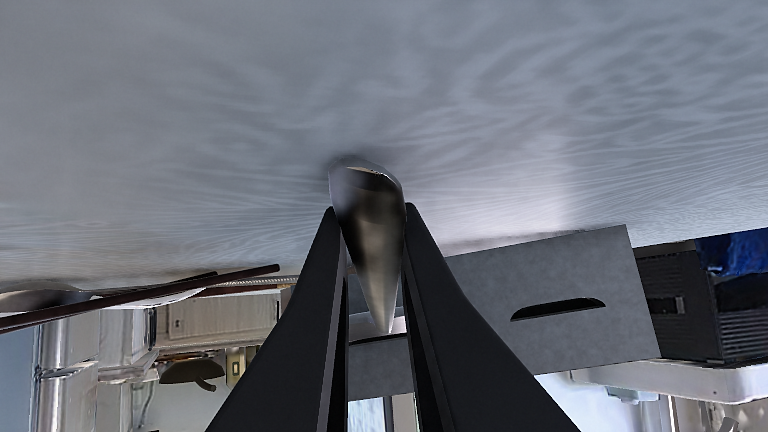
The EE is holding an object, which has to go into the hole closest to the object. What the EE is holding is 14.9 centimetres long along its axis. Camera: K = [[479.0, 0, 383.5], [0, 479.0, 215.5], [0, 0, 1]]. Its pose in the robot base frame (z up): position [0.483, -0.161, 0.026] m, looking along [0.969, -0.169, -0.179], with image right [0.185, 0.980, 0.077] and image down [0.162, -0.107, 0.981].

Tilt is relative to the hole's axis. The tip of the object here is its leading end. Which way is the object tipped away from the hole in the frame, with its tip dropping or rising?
dropping
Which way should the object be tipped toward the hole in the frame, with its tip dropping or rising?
rising
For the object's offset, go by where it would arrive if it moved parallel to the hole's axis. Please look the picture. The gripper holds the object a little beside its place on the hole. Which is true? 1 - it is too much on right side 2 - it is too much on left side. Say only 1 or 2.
1
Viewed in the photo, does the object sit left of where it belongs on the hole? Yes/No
No
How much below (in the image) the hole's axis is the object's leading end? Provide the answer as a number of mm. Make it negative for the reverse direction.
-0.6
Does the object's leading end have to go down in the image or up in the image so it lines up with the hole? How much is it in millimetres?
Down, 0.6 mm
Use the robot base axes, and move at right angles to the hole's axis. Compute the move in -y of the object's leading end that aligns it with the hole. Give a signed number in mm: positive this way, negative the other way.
0.8
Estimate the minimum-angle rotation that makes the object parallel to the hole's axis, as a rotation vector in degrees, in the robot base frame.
[0, 12, 11]
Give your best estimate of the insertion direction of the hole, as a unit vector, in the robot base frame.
[1.00, 0.00, 0.00]
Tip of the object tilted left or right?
Left
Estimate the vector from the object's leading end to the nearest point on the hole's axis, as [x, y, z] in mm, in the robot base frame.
[0.0, -0.8, 0.5]
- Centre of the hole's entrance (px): (384, 335)
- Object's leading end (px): (382, 335)
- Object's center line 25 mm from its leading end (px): (381, 326)
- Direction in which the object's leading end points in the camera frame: [0.02, 0.38, 0.93]
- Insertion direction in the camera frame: [0.18, 0.16, 0.97]
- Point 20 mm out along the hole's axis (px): (375, 339)
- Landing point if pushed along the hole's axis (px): (385, 334)
